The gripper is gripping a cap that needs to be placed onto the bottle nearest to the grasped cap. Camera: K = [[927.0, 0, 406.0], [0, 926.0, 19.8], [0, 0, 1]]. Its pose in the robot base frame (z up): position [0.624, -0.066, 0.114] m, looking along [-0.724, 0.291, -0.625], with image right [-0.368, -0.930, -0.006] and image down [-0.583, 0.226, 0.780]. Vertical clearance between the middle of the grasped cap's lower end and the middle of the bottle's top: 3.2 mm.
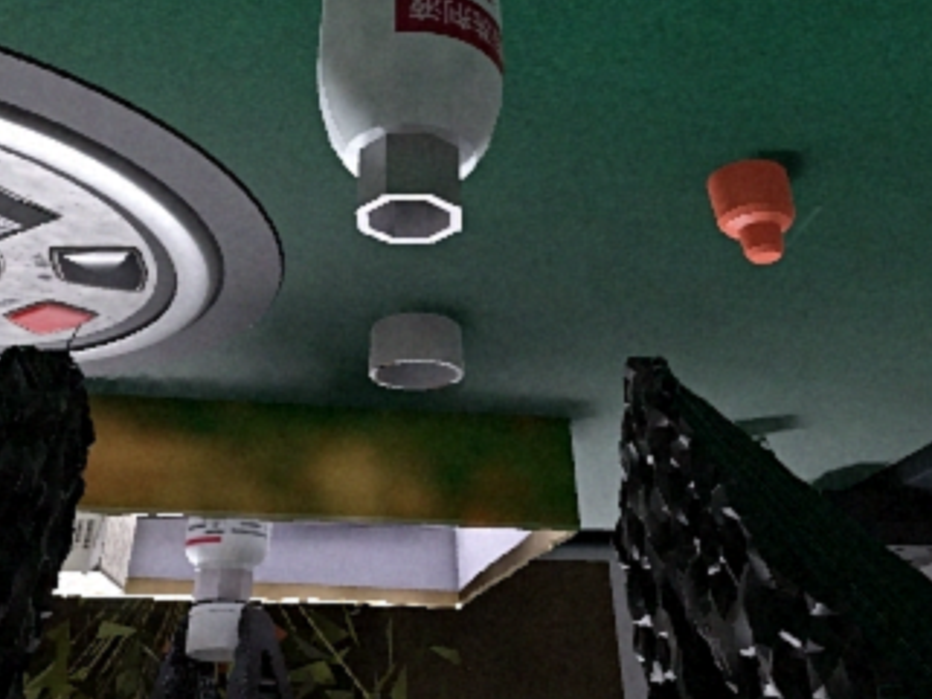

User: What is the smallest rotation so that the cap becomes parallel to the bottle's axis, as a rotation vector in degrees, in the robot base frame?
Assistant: [-3, -5, 0]
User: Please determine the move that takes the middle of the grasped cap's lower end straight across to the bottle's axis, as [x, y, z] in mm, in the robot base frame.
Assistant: [0.1, 3.2, 0.0]
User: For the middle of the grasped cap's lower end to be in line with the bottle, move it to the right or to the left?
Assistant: Left
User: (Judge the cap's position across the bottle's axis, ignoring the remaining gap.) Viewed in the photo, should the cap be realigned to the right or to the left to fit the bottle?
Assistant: Left
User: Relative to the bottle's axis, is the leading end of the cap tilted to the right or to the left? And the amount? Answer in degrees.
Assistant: 0 degrees
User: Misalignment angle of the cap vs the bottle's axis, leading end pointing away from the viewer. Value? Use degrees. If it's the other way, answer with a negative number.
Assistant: 6
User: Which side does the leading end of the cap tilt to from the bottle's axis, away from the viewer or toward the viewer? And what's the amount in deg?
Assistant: 6 degrees away
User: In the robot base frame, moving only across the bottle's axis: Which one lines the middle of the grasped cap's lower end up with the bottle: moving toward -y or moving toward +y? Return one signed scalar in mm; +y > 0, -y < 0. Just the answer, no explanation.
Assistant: 3.2
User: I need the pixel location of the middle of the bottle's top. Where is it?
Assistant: [221, 602]
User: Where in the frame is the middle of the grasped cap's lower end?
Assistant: [226, 611]
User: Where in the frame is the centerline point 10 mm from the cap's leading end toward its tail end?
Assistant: [223, 639]
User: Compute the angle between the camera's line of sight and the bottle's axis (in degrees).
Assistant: 84
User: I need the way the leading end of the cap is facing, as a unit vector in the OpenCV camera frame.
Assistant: [-0.01, -0.71, 0.70]
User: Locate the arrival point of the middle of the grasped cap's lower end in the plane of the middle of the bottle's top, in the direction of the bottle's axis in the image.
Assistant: [227, 602]
